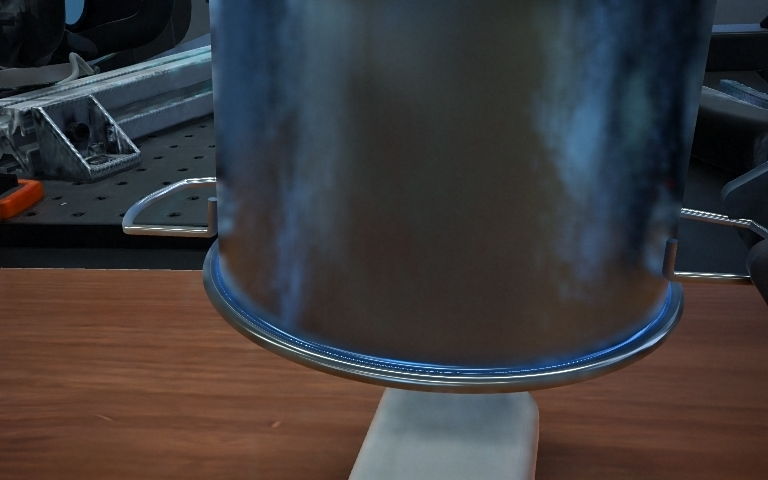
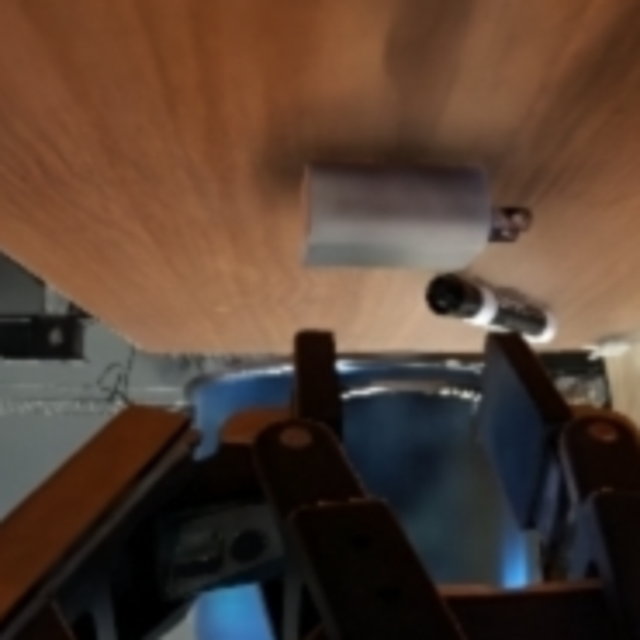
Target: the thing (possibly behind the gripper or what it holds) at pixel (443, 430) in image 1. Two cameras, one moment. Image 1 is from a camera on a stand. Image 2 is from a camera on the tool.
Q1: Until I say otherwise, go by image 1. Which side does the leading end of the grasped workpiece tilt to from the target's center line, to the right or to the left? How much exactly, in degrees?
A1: Left, 5 degrees
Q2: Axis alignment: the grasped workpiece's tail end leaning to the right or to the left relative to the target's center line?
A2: Right
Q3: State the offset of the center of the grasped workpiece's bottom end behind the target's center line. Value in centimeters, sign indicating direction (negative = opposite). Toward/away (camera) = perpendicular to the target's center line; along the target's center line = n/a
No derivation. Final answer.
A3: 0.68
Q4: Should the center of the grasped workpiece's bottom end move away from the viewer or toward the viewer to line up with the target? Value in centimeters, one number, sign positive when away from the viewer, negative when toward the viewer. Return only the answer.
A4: -0.68
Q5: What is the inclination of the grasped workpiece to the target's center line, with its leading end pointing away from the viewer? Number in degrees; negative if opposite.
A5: 1
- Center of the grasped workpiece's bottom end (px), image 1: (439, 271)
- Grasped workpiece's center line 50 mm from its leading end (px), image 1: (453, 31)
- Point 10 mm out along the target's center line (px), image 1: (442, 390)
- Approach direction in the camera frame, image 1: [0.05, 0.93, 0.37]
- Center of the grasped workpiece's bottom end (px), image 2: (367, 388)
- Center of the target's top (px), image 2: (390, 259)
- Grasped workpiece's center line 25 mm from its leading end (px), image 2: (368, 482)
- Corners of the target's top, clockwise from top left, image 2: (306, 244), (489, 247), (462, 271), (299, 270)
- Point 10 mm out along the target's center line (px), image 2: (391, 295)
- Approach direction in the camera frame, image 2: [0.01, -0.98, 0.20]
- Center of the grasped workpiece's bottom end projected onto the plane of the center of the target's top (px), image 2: (365, 259)
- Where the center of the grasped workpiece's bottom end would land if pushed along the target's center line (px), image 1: (443, 413)
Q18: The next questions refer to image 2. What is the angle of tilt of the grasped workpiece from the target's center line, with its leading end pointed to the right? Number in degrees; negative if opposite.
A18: -1
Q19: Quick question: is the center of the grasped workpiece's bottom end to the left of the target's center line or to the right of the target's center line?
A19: Left
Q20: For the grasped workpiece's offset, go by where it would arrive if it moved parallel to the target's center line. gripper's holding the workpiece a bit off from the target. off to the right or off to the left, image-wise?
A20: to the left
